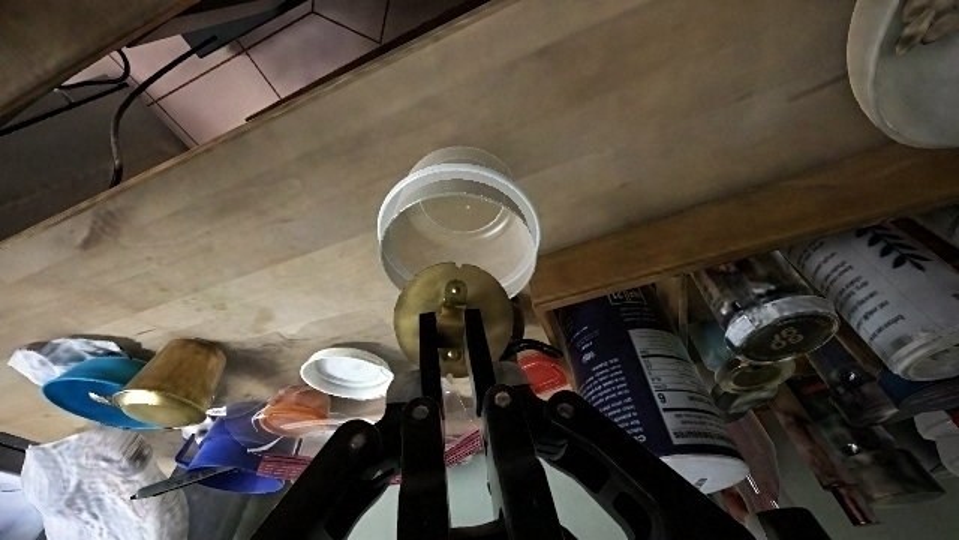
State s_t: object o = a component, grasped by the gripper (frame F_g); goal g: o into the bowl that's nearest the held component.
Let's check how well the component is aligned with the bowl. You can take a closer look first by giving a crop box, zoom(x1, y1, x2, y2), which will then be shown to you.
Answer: zoom(220, 120, 590, 490)
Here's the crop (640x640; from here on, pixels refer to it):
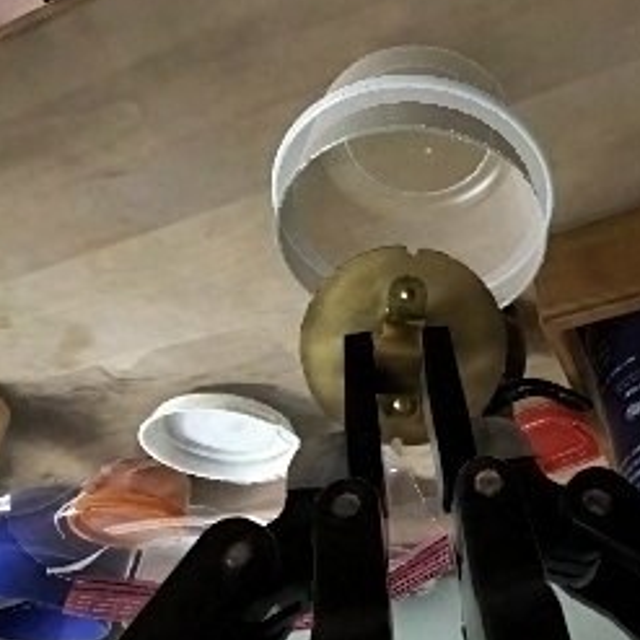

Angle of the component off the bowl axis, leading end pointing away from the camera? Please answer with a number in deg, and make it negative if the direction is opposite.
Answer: 37

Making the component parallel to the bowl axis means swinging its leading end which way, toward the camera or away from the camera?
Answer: toward

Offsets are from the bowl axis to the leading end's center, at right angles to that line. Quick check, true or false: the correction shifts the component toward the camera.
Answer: True

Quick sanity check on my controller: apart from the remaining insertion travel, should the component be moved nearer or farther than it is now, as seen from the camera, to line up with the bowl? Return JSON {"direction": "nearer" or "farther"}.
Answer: {"direction": "nearer"}

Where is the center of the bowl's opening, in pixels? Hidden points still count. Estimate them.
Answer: (411, 245)

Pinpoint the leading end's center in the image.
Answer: (404, 346)

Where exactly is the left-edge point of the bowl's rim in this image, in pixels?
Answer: (278, 237)

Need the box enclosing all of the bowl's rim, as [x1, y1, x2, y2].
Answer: [278, 131, 542, 330]

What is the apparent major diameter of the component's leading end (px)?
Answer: 206 px

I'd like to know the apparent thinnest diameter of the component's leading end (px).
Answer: 198 px

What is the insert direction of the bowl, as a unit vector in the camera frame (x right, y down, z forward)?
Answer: [-0.01, -0.68, 0.73]

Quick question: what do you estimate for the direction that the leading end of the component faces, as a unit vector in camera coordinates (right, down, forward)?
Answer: [-0.04, -0.11, 0.99]

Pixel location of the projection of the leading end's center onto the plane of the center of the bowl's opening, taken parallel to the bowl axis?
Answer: (408, 269)
